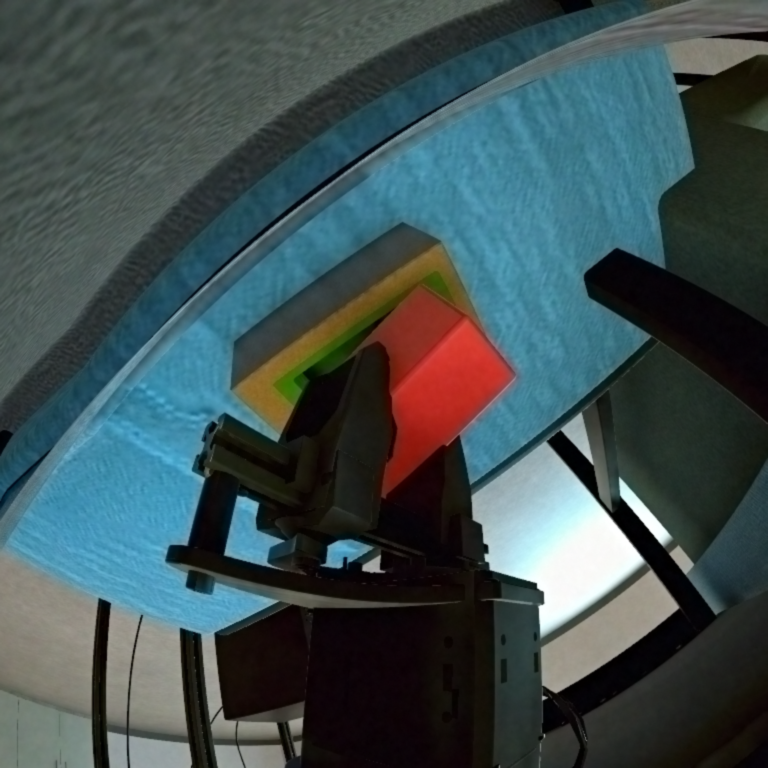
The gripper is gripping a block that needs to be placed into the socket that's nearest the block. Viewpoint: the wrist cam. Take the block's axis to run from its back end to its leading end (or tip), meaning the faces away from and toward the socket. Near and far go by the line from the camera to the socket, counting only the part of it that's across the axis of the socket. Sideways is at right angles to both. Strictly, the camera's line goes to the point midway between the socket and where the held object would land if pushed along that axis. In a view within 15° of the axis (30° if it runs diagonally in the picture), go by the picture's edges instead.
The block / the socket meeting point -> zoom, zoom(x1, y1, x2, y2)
zoom(180, 150, 570, 540)
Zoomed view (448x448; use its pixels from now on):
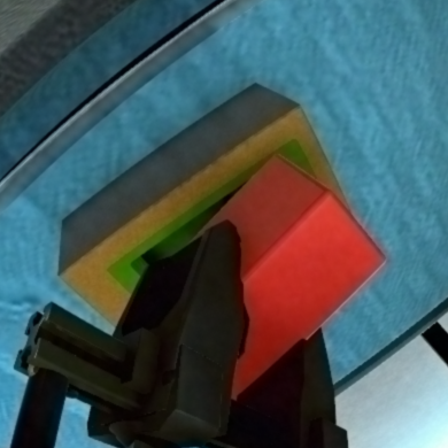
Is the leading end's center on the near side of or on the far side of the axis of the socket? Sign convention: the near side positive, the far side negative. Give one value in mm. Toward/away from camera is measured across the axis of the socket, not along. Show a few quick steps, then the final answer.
Leading end at (234, 257), socket at (227, 242)
Gap along the axis ≈ 19.3 mm
Pushed straight in, it lands at (217, 227)
Its miss has a component of 18.0 px to the near side
Scale that way ≈ 2.5 px/mm
Offset = 18.0 / 2.5 = 7.2 mm
Answer: +7.2
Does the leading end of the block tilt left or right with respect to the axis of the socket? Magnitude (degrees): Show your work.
Leading end at (234, 257)
20 mm back along its center line: (259, 294)
If it were straight, that would be at (257, 297)
The difference has a component of 3.0 px right
At about 3.89 px/mm, that's 3.0 / 3.89 = 0.8 mm
Its back end leans asin(0.8 / 20) = 2° that way, so its leading end points left
Answer: 2 degrees left
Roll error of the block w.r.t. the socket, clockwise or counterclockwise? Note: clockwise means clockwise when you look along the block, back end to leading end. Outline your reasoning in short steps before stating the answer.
Across its leading end, its midline runs from (167, 326) to (306, 184)
Matched to the socket, that would run from (153, 316) to (316, 198)
So it's rolled about 12° counterclockwise
Answer: Counterclockwise
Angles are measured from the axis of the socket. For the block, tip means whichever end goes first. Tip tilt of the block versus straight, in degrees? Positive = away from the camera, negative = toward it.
+2°
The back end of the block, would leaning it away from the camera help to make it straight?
Yes
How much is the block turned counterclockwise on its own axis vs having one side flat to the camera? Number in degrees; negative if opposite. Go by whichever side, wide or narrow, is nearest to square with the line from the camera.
+14
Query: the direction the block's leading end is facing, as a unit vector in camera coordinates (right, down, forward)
[-0.32, -0.50, 0.81]
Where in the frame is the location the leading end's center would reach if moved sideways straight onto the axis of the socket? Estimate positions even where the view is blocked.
(245, 273)
